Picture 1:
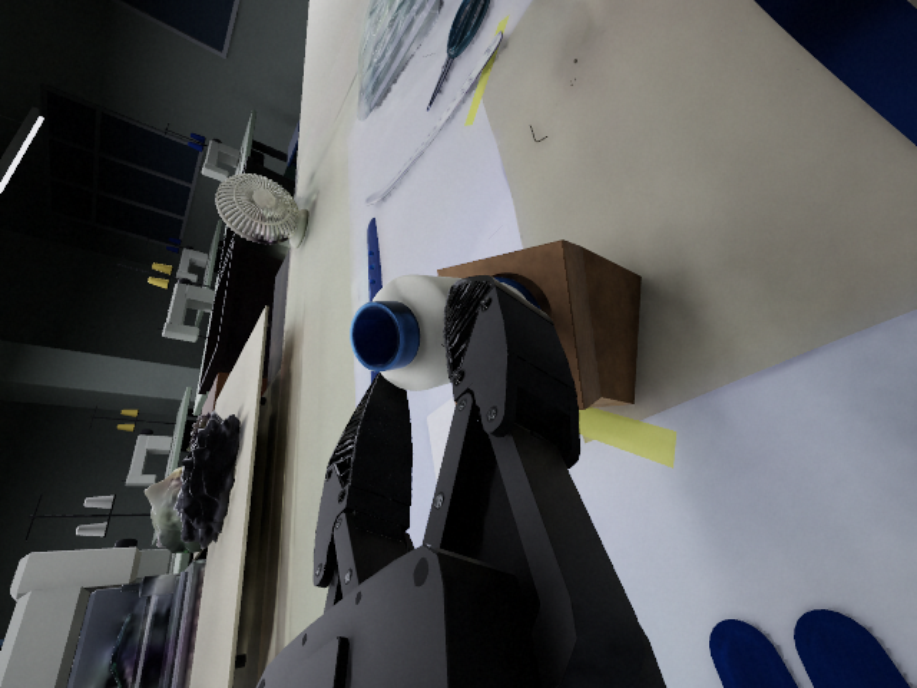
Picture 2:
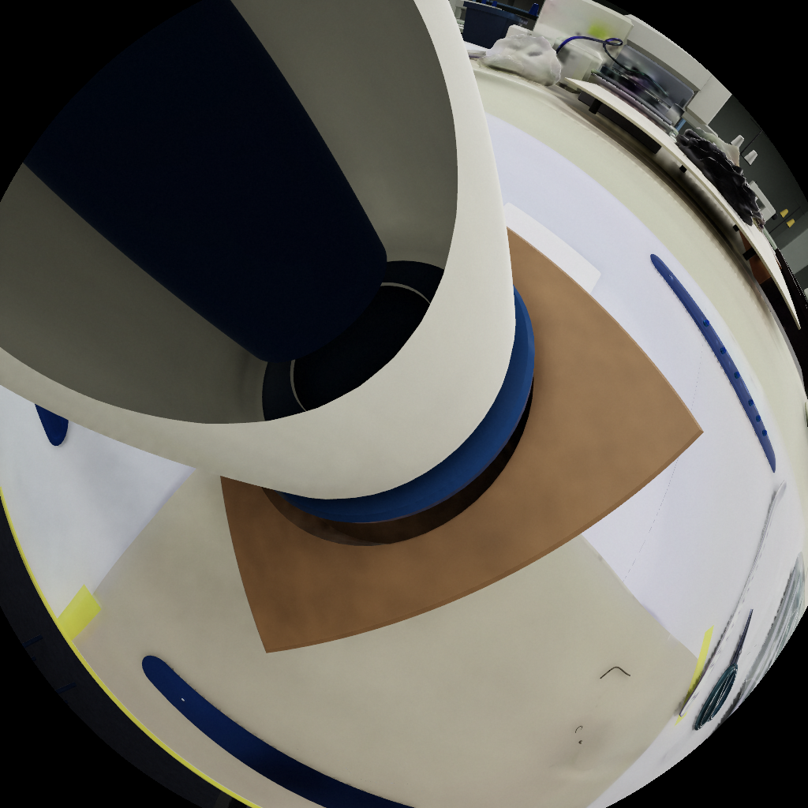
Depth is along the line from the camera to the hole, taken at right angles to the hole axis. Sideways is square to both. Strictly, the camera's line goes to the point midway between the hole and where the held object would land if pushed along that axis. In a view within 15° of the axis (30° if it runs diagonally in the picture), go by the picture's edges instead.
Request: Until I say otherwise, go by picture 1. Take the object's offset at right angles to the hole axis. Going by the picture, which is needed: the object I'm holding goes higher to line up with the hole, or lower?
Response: higher
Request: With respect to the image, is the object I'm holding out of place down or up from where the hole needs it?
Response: down
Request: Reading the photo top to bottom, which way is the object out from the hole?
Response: Toward the bottom
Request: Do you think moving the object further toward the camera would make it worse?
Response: No
